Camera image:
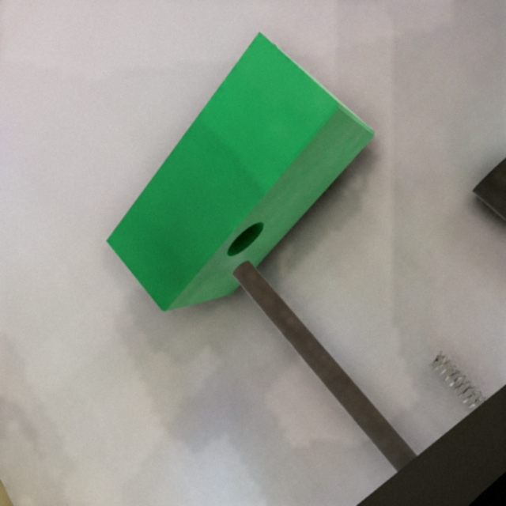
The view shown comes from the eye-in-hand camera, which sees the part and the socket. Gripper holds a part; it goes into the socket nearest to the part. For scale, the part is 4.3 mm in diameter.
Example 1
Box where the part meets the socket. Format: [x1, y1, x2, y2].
[100, 120, 380, 400]
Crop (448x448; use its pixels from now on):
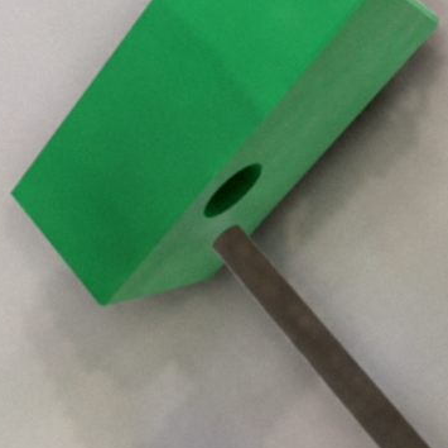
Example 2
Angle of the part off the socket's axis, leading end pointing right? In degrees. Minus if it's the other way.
1
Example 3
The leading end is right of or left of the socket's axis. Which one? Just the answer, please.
left
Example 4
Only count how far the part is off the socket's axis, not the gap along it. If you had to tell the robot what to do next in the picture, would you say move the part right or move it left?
I'd say move it right.
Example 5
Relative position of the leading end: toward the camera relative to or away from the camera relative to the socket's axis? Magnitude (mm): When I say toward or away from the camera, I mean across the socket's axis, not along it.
toward, 7.0 mm
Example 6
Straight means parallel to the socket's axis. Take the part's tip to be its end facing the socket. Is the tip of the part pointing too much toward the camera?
No
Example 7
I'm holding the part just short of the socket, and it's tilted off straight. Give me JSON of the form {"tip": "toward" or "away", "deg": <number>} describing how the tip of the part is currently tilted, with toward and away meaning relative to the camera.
{"tip": "away", "deg": 4}
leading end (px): [226, 237]
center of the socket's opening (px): [233, 190]
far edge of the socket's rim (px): [240, 199]
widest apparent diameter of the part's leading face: 35 px
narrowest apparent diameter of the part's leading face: 12 px
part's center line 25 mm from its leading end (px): [361, 397]
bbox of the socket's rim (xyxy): [203, 163, 261, 217]
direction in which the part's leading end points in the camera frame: [-0.62, -0.71, 0.34]
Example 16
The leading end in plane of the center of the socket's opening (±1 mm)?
no
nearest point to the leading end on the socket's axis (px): [262, 223]
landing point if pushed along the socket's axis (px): [195, 202]
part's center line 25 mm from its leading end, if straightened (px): [365, 394]
